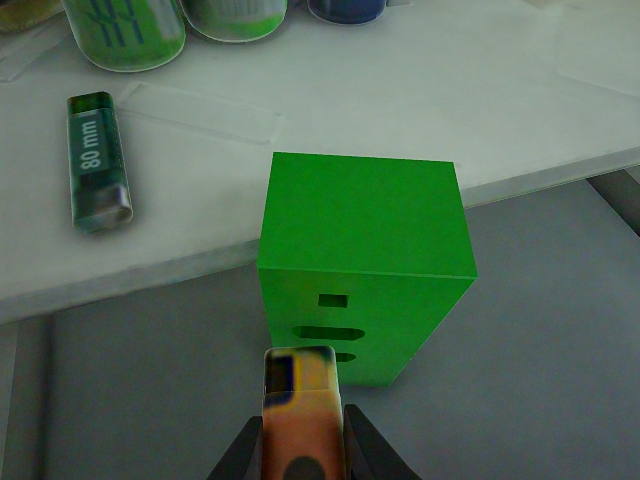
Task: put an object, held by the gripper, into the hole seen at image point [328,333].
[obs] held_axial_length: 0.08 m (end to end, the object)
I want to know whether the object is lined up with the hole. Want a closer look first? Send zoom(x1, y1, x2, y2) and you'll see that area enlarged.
zoom(170, 210, 440, 480)
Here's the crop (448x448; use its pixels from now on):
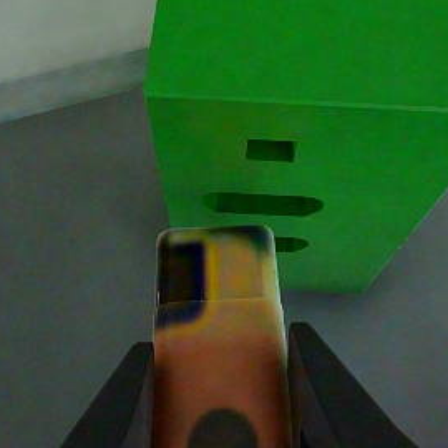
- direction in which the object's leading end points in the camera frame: [-0.07, -0.72, 0.69]
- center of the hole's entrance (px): (262, 205)
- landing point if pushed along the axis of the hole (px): (218, 199)
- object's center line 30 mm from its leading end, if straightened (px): (203, 414)
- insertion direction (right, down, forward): [0.04, -0.83, 0.55]
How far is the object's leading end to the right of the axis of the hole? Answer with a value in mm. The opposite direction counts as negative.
-8.9
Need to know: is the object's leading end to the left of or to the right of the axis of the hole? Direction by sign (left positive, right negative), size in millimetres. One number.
+8.9
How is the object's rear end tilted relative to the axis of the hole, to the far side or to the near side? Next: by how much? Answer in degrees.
near side, 10.2 degrees
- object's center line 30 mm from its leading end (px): (221, 408)
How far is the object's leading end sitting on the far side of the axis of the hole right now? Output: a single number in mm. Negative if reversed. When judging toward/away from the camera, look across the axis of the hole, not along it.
-1.9
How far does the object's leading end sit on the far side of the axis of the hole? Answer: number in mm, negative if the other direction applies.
-1.9
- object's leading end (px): (215, 235)
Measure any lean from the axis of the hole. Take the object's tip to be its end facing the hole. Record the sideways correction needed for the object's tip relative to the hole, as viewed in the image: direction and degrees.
Right, 5.8°
